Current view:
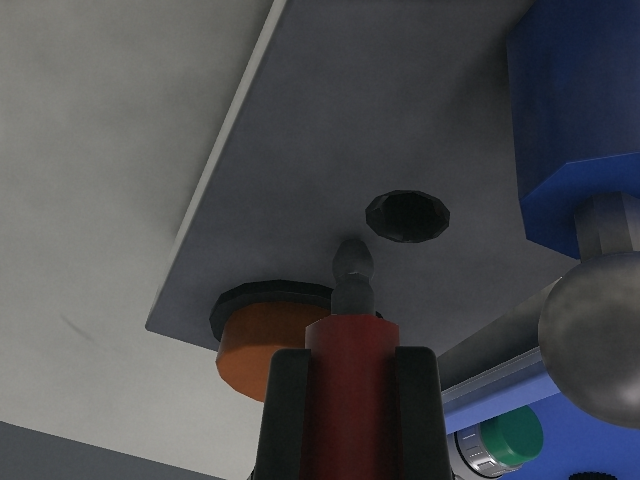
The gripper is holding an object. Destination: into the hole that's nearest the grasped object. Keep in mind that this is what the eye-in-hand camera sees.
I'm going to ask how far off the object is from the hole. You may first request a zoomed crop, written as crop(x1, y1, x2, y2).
crop(210, 130, 470, 390)
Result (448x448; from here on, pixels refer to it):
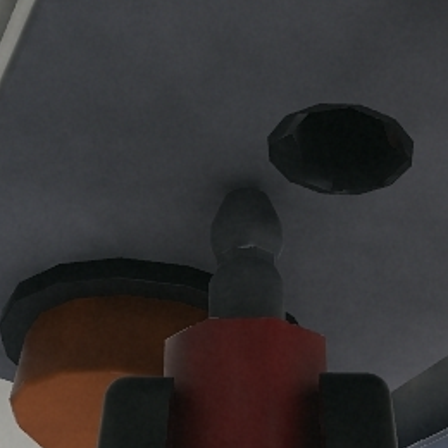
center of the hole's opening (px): (339, 151)
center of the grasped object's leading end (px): (246, 197)
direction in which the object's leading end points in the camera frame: [0.03, -0.85, 0.52]
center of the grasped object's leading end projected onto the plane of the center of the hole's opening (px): (247, 189)
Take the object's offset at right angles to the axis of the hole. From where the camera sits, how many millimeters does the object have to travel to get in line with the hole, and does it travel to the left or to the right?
10 mm, to the right
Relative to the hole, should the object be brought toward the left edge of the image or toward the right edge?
It should be brought toward the right edge.
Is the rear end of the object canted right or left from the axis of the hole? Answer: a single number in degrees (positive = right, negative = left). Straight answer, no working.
6
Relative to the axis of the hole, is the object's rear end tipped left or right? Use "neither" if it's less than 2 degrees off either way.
right
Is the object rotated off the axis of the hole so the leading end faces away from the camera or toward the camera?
toward
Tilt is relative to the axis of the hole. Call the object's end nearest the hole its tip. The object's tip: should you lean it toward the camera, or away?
away
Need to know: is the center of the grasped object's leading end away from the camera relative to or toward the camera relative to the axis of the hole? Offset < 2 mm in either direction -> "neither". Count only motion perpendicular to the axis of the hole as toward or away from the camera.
away
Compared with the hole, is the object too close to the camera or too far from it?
Too far
